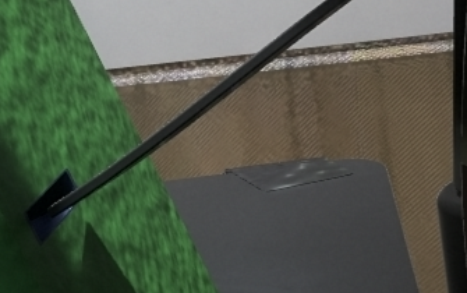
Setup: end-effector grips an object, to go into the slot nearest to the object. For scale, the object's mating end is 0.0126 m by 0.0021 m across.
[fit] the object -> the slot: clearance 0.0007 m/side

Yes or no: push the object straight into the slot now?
No. Tilt the object's back end 9 degrees down in the image and 2 degrees toward the camera, pivoting on its leading end. Twist it 8 degrees counterclockwise, as seen from its back end. Then slide it straight in.
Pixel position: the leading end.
[63, 205]
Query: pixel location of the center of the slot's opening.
[54, 205]
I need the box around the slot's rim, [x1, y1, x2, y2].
[26, 170, 80, 242]
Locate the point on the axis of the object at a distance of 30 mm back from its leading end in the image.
[294, 49]
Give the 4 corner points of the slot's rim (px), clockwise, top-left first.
[66, 170], [80, 198], [41, 242], [26, 212]
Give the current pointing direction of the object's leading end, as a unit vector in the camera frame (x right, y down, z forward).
[-0.81, 0.56, 0.14]
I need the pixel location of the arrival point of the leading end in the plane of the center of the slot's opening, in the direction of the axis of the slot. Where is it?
[57, 208]
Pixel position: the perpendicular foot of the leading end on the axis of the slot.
[61, 201]
